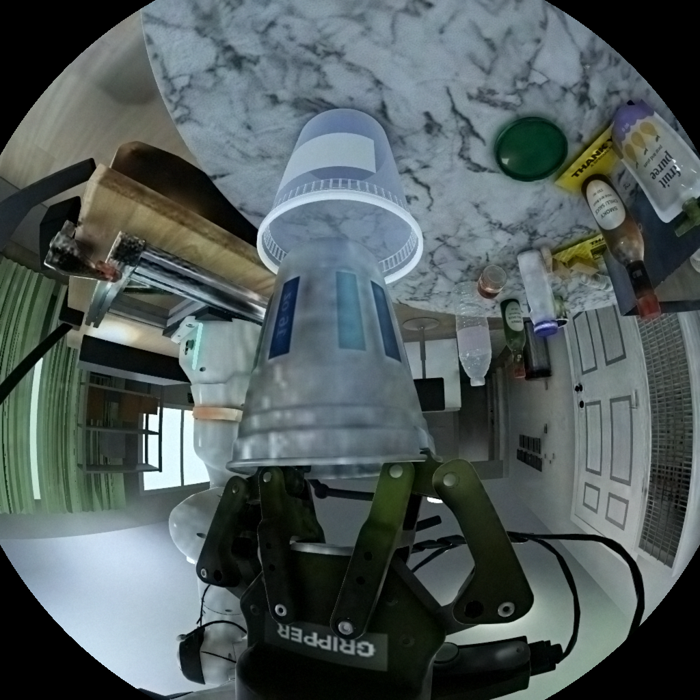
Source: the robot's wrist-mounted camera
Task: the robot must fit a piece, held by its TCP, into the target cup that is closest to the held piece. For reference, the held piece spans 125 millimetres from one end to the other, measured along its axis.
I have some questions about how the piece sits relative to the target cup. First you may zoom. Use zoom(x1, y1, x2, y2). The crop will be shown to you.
zoom(150, 110, 550, 510)
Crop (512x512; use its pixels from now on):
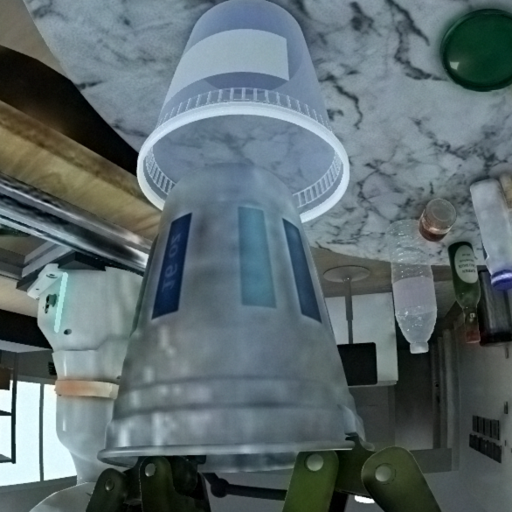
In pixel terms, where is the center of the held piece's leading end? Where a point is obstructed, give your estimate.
[230, 210]
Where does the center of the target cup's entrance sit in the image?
[242, 185]
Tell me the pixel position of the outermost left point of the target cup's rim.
[142, 185]
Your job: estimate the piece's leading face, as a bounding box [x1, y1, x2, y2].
[168, 160, 292, 249]
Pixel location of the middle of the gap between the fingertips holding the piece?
[247, 356]
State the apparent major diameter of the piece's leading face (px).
124 px
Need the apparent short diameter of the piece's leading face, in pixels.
89 px
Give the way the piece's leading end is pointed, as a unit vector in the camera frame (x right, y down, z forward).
[-0.05, -0.86, 0.50]
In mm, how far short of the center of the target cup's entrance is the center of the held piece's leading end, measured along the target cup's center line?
16.1 mm
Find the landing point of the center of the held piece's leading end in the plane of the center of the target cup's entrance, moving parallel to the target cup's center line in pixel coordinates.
[231, 185]
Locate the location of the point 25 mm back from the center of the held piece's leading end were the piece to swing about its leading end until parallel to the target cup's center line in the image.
[229, 253]
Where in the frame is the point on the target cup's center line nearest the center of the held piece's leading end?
[242, 210]
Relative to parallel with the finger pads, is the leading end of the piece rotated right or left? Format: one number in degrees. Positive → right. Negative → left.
-1
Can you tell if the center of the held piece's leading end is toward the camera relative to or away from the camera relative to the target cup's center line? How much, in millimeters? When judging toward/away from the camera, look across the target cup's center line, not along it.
toward, 0.3 mm
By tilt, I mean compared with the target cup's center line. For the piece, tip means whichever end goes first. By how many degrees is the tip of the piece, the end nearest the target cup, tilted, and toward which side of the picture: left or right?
2° to the left
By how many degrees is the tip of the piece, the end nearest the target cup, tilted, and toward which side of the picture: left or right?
2° to the left
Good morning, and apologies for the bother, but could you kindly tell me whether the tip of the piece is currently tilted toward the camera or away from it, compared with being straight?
Away
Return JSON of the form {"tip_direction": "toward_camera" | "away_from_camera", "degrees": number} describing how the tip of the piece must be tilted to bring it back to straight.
{"tip_direction": "toward_camera", "degrees": 16}
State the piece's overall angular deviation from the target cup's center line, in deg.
16°
